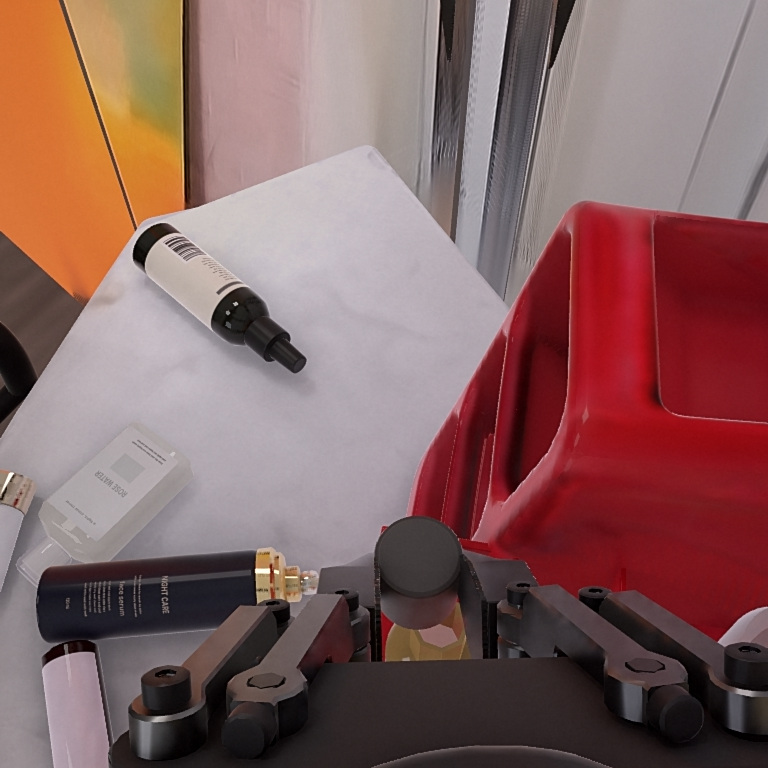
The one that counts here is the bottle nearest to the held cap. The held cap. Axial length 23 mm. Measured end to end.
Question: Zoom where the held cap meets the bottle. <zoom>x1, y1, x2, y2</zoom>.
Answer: <zoom>360, 520, 540, 700</zoom>
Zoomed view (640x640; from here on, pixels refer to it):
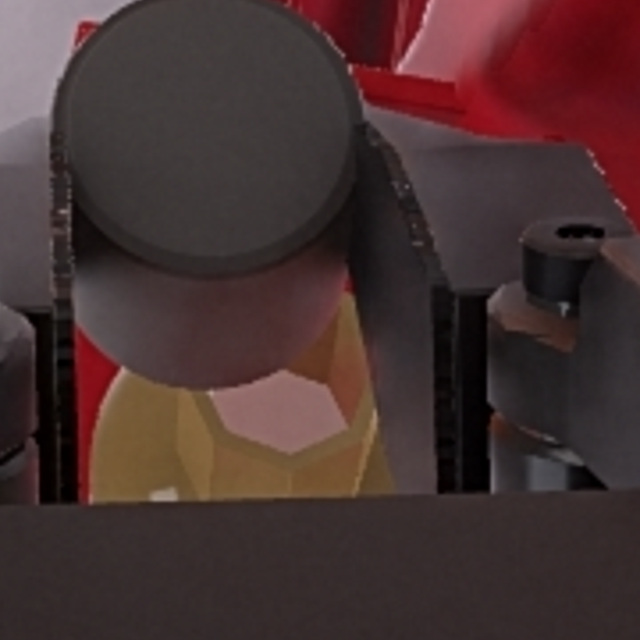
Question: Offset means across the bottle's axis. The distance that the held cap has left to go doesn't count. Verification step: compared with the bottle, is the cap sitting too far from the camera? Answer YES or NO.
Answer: NO
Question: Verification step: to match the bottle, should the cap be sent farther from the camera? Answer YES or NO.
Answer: YES
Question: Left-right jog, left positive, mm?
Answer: -7.5 mm
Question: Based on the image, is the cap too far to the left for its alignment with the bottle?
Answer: Yes
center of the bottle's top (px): [284, 369]
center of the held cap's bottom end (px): [201, 251]
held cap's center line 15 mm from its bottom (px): [206, 169]
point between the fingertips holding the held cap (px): [197, 147]
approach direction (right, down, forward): [0.00, 0.57, 0.82]
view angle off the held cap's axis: 22°
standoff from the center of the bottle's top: 34.7 mm
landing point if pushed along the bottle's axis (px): [190, 409]
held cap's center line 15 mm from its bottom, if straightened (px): [206, 170]
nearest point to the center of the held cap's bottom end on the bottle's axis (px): [306, 207]
